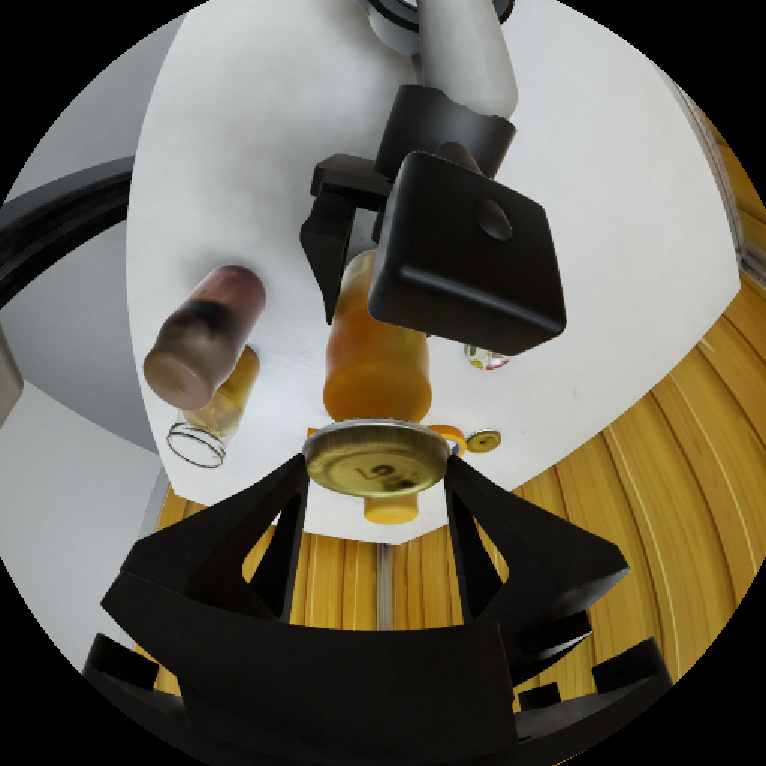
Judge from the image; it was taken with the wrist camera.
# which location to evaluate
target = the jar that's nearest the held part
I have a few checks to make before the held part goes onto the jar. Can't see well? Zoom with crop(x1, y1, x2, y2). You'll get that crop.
crop(270, 320, 480, 530)
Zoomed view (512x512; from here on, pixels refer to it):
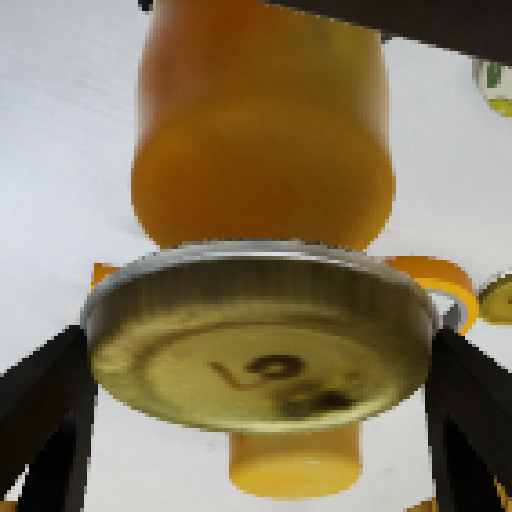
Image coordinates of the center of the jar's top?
(262, 217)
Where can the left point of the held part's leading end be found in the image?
(85, 327)
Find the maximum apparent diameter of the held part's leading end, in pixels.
355 px
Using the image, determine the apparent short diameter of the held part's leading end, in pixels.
164 px
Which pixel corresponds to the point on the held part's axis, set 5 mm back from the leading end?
(259, 359)
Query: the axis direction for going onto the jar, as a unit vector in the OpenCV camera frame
[-0.01, -0.71, 0.70]
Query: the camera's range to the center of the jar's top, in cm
13.4 cm
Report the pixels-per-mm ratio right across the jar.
5.3
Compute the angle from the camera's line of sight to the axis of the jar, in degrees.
50 degrees
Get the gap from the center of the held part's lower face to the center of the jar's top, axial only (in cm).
2.63 cm
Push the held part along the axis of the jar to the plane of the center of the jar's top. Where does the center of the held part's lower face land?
(260, 209)
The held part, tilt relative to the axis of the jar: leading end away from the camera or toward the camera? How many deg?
Toward, 4 degrees
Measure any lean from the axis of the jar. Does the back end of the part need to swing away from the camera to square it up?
No
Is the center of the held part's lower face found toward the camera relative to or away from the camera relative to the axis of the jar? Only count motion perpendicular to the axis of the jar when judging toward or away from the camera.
Toward
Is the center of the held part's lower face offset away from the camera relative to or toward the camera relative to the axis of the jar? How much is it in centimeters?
Toward, 0.22 cm
